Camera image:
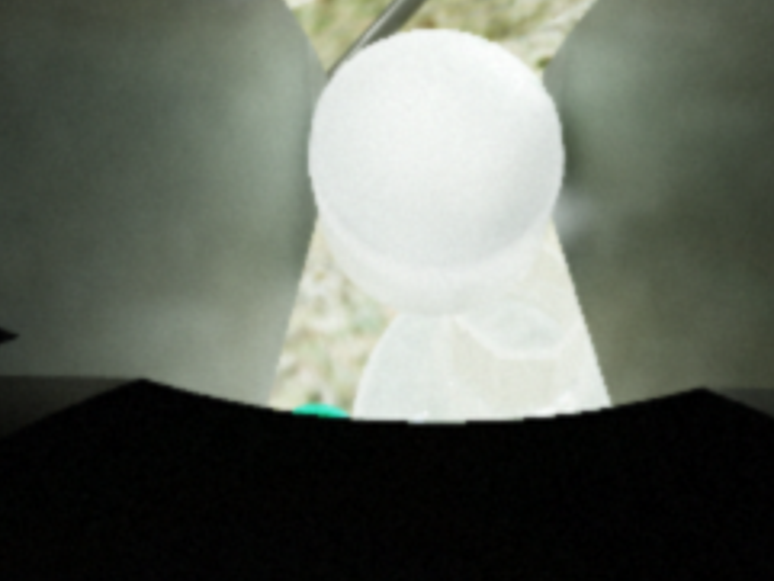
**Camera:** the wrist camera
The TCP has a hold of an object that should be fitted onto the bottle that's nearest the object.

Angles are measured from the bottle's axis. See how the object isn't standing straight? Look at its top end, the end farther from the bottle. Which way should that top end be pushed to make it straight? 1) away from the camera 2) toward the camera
1

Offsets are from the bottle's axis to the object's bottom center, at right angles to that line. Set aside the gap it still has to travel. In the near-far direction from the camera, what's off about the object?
It's too near the camera.

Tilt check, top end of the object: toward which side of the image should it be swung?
Left

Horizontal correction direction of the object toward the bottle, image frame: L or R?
R

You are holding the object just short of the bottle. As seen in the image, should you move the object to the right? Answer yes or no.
Yes
